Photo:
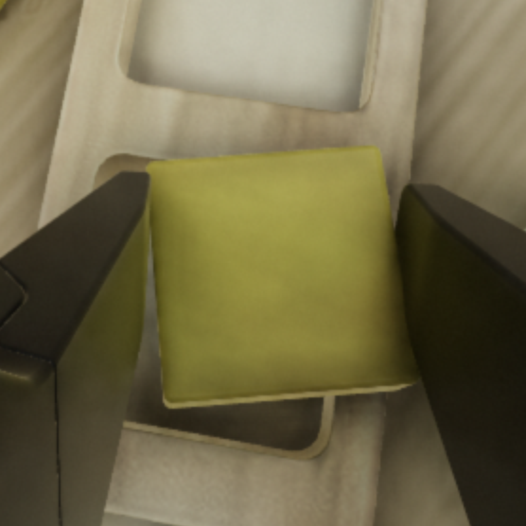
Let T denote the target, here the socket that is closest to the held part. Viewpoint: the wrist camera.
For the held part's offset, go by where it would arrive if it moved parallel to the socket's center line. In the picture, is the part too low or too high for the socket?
It's too high in the picture.
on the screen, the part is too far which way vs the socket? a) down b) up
b
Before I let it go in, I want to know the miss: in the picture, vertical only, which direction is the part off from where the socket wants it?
Up
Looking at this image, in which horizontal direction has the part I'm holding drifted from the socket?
To the right.
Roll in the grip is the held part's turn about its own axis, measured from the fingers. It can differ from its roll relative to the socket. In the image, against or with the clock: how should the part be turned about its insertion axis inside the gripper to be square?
with the clock
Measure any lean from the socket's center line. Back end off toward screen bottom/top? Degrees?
Toward screen top, 6°
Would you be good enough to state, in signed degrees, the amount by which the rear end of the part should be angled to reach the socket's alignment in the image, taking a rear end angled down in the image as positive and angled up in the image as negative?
+6°
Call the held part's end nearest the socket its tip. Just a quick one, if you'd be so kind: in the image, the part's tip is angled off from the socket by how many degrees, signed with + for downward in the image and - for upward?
+6°
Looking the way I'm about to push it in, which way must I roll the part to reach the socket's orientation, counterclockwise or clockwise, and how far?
Clockwise, 14°.
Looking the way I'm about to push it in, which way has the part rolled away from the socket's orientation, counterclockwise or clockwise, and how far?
Counterclockwise, 14°.
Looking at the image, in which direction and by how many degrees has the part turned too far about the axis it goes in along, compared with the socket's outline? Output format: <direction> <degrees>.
counterclockwise 14
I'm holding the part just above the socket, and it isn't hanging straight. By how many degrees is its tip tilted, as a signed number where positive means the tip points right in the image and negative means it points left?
-3°
